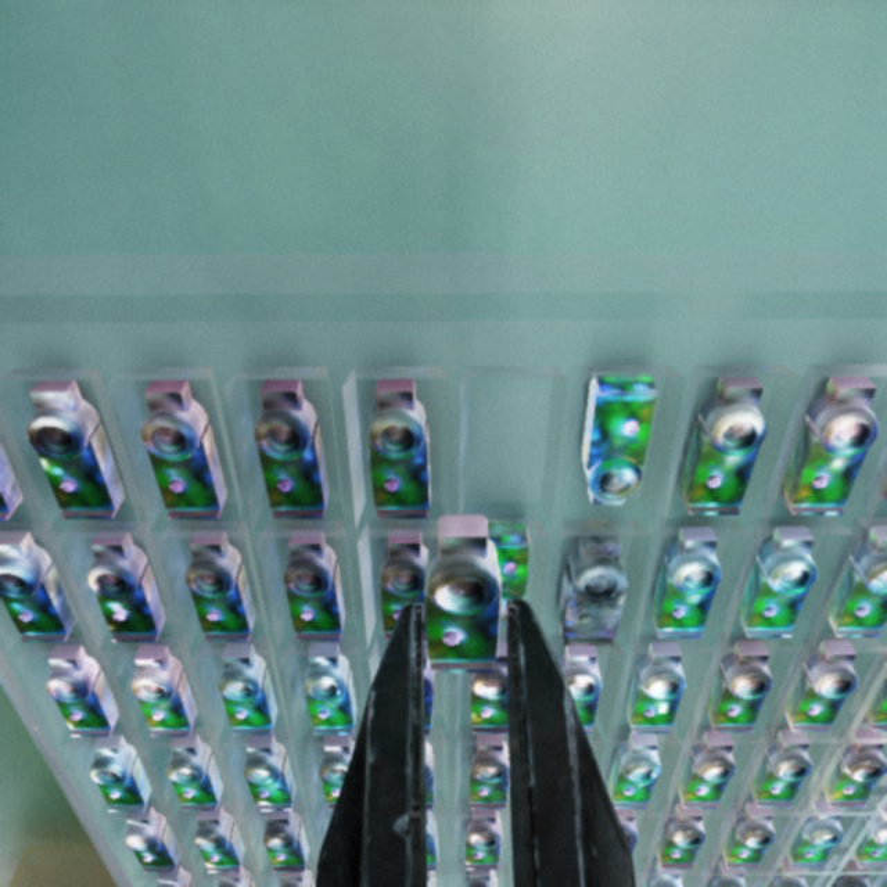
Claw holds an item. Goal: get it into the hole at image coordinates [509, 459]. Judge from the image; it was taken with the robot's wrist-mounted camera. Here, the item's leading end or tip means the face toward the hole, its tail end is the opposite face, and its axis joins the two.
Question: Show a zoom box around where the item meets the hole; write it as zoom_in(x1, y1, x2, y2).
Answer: zoom_in(200, 250, 630, 680)
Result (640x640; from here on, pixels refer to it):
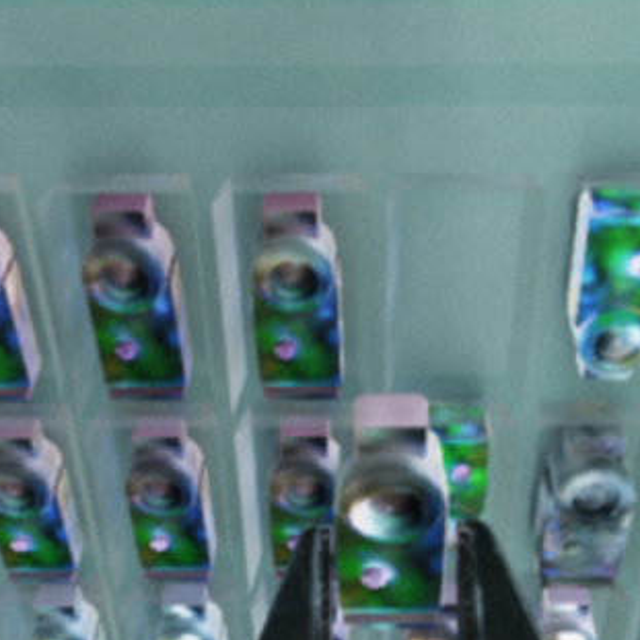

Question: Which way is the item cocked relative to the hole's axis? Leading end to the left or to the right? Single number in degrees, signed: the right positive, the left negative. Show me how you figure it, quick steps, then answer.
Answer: Leading end at [389, 490]
10 mm back along its center line: [392, 557]
If it were straight, that would be at [391, 555]
The difference has a component of 0.2 px to the left
At about 8.86 px/mm, that's 0.2 / 8.86 = 0.0 mm
Its tail end leans asin(0.0 / 10) = 0° that way
So: 0
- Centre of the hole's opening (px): [459, 311]
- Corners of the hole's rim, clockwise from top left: [387, 191], [547, 191], [522, 415], [384, 415]
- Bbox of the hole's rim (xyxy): [384, 191, 547, 415]
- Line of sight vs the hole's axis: 38°
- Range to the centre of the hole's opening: 16.1 cm
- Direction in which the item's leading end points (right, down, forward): [-0.01, -0.62, 0.79]
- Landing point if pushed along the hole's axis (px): [383, 312]
